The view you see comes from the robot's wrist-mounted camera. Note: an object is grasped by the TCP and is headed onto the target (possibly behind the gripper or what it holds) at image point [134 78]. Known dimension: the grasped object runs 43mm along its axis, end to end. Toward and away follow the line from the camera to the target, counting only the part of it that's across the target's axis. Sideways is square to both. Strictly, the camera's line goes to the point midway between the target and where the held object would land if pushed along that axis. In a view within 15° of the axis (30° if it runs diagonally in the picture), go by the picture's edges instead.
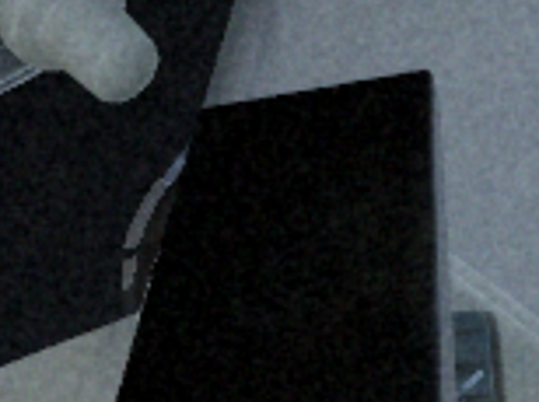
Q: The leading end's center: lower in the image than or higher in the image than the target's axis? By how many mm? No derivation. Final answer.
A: lower, 3.5 mm
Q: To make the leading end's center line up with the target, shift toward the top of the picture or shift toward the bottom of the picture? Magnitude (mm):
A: up, 3.5 mm
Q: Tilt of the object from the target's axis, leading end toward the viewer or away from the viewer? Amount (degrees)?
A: away, 15°
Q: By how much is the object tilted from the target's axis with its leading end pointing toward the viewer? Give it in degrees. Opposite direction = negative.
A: -15
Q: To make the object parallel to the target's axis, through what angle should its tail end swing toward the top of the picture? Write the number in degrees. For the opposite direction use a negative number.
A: -2
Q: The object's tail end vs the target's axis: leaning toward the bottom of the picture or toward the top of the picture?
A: up
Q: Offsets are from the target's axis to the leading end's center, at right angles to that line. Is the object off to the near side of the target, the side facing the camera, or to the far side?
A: far
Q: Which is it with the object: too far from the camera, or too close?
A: Too far from the camera, 3.0 mm.
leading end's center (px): [252, 234]
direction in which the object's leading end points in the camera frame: [-0.57, -0.40, 0.71]
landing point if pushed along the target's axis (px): [125, 107]
